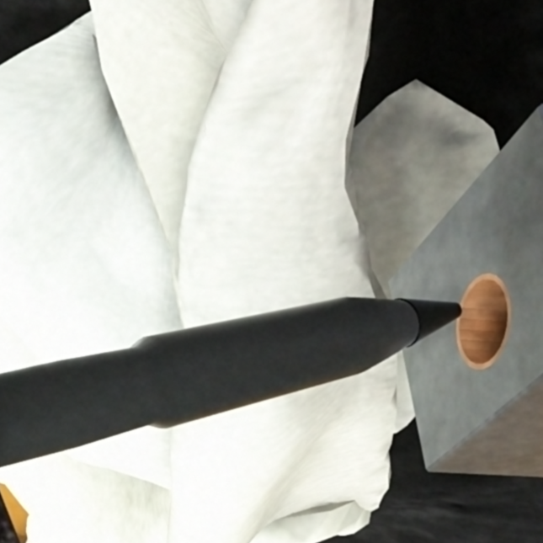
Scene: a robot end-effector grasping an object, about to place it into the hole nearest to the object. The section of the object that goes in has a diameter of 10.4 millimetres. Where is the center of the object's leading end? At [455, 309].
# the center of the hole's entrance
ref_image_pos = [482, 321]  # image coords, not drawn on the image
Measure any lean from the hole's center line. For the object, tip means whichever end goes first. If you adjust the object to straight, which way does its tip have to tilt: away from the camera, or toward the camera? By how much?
Toward the camera, 18 degrees
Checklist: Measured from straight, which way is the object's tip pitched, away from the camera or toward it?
The tip is pitched 18° away from the camera.
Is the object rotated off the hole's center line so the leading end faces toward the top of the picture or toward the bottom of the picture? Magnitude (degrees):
13 degrees up
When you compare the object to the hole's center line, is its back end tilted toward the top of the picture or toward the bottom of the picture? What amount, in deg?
13 degrees down
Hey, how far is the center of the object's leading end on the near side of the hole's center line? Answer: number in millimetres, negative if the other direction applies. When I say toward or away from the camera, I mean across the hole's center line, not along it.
+6.7
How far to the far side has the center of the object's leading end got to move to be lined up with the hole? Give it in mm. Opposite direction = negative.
+6.7
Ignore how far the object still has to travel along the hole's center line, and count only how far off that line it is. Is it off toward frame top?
Yes
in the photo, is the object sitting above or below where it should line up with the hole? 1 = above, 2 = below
1
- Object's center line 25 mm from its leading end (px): [313, 344]
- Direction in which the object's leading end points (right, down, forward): [0.87, -0.22, 0.43]
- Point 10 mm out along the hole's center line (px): [416, 317]
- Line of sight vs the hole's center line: 59 degrees
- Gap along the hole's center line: 8.2 mm
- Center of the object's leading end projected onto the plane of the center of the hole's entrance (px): [511, 314]
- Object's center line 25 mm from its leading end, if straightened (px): [279, 297]
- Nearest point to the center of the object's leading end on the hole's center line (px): [428, 317]
